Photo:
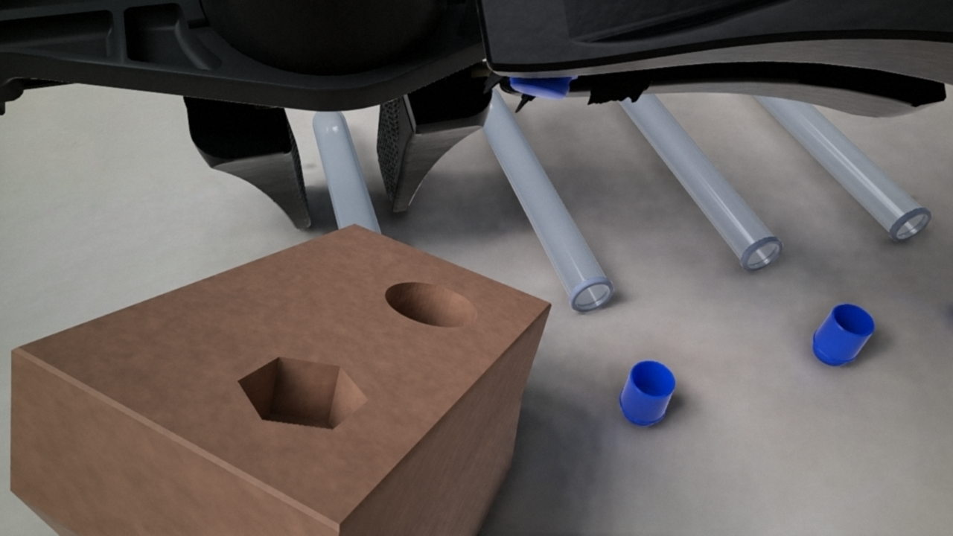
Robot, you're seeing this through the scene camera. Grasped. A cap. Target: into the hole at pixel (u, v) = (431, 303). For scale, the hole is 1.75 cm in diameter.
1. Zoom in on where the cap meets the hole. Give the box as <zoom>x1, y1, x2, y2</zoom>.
<zoom>300, 0, 660, 360</zoom>
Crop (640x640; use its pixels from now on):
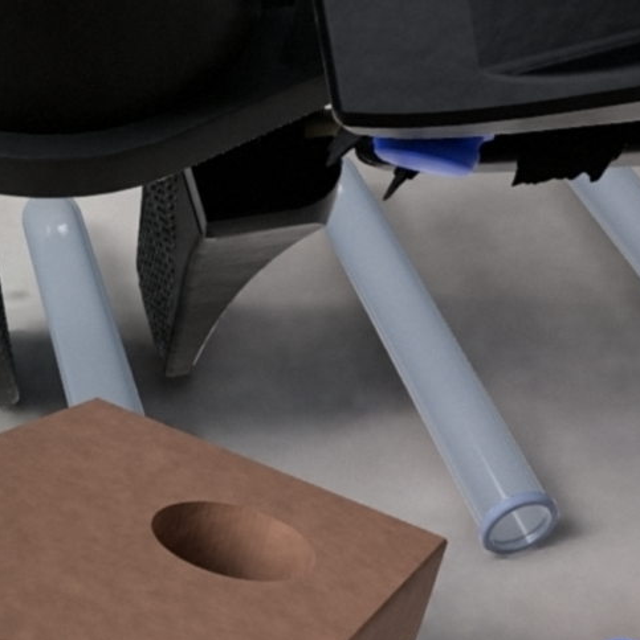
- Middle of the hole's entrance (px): (234, 539)
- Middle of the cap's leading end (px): (422, 165)
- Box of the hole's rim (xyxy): [151, 501, 314, 581]
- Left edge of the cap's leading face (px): (370, 153)
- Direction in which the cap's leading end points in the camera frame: [-0.21, 0.97, 0.12]
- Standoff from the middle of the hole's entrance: 40.5 mm
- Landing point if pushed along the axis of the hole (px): (321, 520)
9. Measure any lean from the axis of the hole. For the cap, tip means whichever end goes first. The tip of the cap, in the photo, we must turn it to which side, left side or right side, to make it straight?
left
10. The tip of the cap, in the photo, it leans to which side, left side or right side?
right
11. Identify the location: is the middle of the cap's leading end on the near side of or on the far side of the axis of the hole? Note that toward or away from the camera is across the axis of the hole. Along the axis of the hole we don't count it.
Far side
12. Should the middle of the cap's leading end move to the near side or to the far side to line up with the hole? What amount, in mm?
Near side, 10.9 mm
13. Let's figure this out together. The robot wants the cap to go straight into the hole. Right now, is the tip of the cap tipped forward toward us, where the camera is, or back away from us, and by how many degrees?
Forward toward us, 14 degrees.
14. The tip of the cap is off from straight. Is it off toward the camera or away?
toward
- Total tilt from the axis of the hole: 15 degrees
